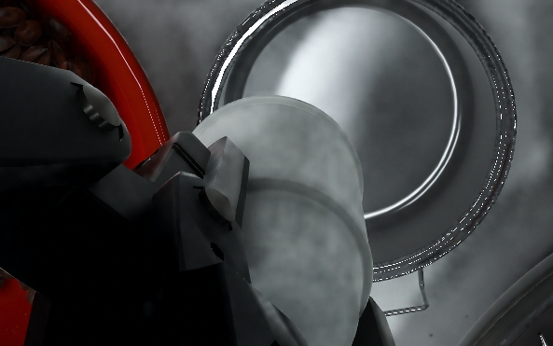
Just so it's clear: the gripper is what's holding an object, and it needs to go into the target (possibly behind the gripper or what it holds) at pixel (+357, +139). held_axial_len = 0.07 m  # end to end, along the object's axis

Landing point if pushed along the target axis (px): (271, 139)
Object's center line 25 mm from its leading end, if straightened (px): (267, 222)
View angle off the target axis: 15 degrees

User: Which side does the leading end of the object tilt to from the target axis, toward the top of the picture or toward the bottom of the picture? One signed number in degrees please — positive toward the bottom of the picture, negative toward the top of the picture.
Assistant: -1

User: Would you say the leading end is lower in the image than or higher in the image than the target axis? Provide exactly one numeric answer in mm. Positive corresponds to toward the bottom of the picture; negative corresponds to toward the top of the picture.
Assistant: 0.1
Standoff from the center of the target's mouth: 46.8 mm
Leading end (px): (269, 186)
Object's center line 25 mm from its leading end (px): (268, 223)

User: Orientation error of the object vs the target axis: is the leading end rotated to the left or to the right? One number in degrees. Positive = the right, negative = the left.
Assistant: -1
